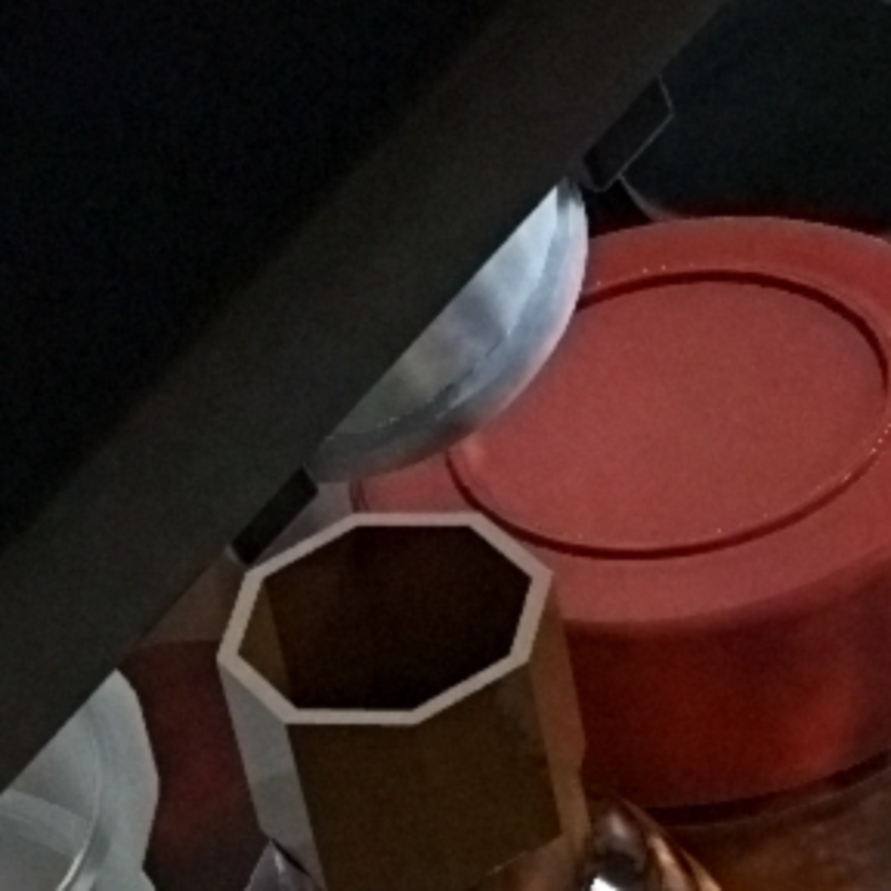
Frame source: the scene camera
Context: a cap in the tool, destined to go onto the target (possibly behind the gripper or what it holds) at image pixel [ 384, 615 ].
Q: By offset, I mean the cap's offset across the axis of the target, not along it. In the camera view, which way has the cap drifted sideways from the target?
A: To the right

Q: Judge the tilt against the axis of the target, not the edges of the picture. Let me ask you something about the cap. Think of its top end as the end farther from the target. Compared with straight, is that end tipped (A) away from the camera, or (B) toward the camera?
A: B

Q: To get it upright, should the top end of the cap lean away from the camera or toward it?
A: away

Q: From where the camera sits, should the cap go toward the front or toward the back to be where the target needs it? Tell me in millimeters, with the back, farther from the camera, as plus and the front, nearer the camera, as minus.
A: +3.6 mm

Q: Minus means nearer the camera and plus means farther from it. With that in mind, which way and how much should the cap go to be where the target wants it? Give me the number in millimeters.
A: +3.6 mm
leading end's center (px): x=374, y=290
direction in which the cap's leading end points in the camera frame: [0.42, 0.42, 0.80]
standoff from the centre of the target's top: 30.0 mm
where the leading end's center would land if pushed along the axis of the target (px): x=447, y=635
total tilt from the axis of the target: 21°
